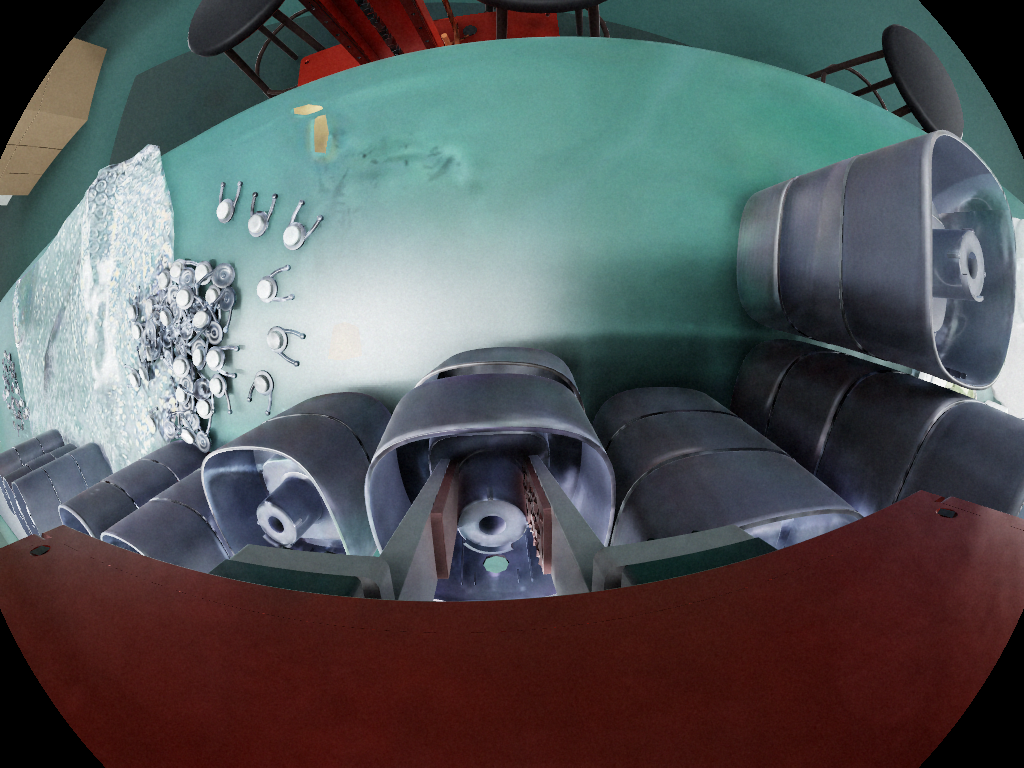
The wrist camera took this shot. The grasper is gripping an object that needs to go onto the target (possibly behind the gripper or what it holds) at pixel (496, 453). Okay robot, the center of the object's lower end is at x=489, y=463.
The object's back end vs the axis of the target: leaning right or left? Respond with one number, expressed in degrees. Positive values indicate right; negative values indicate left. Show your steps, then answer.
Leading end at x=489, y=463
30 mm back along its center line: x=491, y=510
If it were straight, that would be at x=479, y=500
The difference has a component of 14.8 px right
At about 2.84 px/mm, that's 14.8 / 2.84 = 5.2 mm
Its back end leans asin(5.2 / 30) = 10° that way, so its leading end points left
Answer: 10
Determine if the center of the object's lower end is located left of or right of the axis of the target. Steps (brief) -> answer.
Leading end at x=489, y=463, target at x=496, y=453
Gap along the axis ≈ 10.1 mm
Pushed straight on, it lands at x=492, y=453
Its miss has a component of 3.2 px left
Scale that way ≈ 2.26 px/mm
Offset = 3.2 / 2.26 = 1.4 mm
Answer: Left
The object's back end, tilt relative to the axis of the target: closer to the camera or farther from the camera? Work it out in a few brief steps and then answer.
Leading end at x=489, y=463
30 mm back along its center line: x=491, y=510
If it were straight, that would be at x=479, y=500
The difference has a component of 7.5 px farther from the camera
At about 2.33 px/mm, that's 7.5 / 2.33 = 3.2 mm
Its back end leans asin(3.2 / 30) = 6° that way, so its leading end points closer to the camera
Answer: Farther
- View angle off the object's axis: 35°
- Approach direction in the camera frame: [0.07, -0.25, 0.97]
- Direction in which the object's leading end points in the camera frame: [-0.07, -0.39, 0.92]
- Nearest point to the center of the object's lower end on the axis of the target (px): x=493, y=463
